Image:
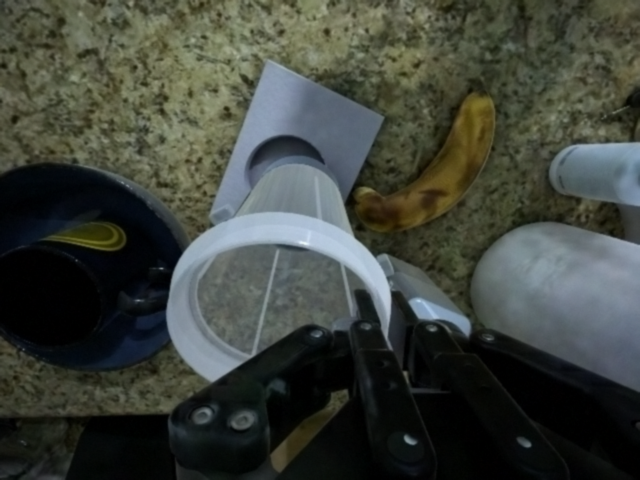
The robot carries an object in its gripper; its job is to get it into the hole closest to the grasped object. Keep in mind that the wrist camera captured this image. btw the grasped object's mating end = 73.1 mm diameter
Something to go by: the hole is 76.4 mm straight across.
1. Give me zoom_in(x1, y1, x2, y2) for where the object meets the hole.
zoom_in(180, 60, 460, 340)
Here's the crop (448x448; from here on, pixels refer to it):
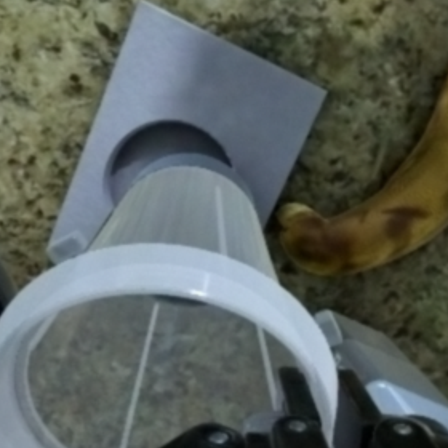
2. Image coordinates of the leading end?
(189, 217)
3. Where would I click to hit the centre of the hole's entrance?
(170, 190)
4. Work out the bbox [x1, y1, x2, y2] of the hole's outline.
[103, 119, 237, 256]
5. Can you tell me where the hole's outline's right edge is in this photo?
(237, 189)
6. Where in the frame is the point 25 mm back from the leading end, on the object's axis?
(187, 236)
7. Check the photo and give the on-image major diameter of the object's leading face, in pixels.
132
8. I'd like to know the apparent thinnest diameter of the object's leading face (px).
121
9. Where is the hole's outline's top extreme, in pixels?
(168, 119)
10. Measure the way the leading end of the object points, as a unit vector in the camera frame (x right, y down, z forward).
[0.00, -0.50, 0.87]
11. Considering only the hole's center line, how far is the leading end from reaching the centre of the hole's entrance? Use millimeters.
Can't tell exactly when looking along the axis: about 13 to 45 mm. A side view would help.
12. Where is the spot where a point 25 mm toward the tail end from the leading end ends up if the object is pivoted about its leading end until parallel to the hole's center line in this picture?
(188, 223)
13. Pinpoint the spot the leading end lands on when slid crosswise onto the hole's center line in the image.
(168, 192)
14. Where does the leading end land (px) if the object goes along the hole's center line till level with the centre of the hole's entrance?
(190, 213)
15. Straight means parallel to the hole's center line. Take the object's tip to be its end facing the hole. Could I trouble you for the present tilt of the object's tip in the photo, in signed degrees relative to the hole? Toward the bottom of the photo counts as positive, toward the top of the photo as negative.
-16°
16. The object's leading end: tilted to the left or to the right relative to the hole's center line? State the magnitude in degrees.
2° right
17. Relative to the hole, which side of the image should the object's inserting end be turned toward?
Left
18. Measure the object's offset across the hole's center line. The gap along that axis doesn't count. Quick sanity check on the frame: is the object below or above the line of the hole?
Below
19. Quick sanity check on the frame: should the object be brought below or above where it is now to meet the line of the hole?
Above
